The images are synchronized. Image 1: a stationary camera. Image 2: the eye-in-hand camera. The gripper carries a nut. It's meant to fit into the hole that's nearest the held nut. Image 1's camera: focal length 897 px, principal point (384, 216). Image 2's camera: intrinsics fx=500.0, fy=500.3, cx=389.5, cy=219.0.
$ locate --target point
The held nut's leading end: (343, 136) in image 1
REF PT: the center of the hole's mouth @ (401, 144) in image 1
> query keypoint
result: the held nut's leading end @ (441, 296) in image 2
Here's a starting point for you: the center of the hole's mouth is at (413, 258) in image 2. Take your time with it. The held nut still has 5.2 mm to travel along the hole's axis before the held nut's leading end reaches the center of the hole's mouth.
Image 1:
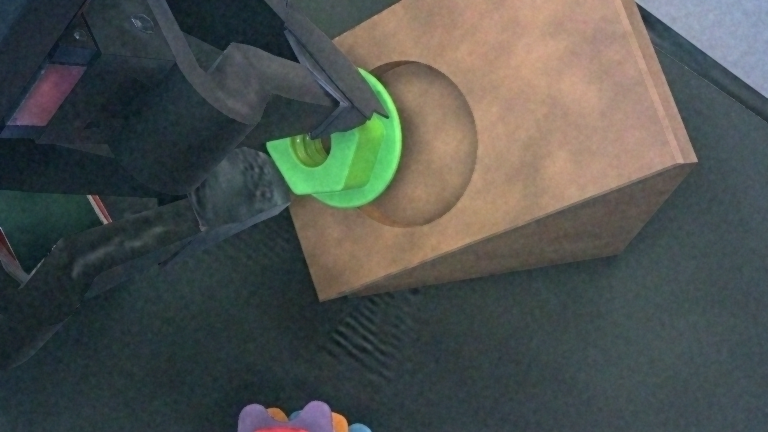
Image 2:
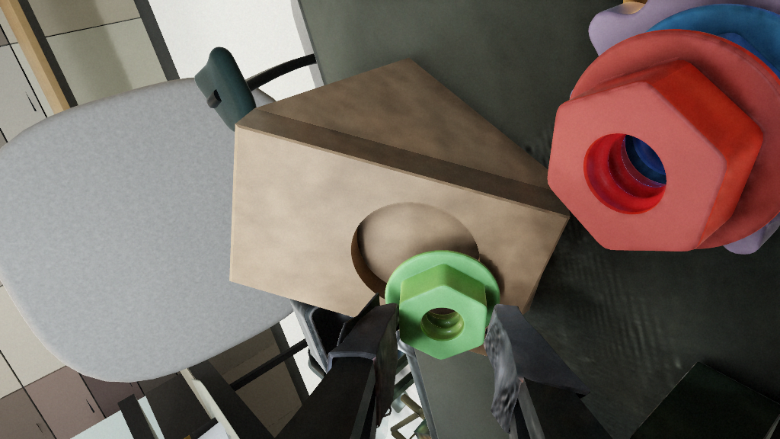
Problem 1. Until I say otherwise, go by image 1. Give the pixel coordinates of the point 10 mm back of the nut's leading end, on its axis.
(317, 139)
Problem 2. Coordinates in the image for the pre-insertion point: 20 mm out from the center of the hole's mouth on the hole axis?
(356, 145)
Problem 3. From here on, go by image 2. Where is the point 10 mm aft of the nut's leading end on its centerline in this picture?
(442, 317)
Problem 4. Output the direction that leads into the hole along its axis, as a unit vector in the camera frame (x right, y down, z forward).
[0.19, -0.52, 0.84]
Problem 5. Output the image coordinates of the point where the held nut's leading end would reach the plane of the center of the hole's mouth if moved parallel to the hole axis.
(443, 285)
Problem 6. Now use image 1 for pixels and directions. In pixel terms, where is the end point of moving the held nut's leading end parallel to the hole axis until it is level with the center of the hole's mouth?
(355, 136)
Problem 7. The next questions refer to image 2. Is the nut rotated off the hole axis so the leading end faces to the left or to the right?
Left
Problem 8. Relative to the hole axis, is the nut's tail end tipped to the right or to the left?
Right
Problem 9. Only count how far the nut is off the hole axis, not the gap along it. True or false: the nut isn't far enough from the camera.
False
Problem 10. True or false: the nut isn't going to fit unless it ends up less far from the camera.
True
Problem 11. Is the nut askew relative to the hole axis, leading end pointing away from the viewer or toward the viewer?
Away
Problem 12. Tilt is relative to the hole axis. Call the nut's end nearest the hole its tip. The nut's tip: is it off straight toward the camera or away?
Away, by 3°.
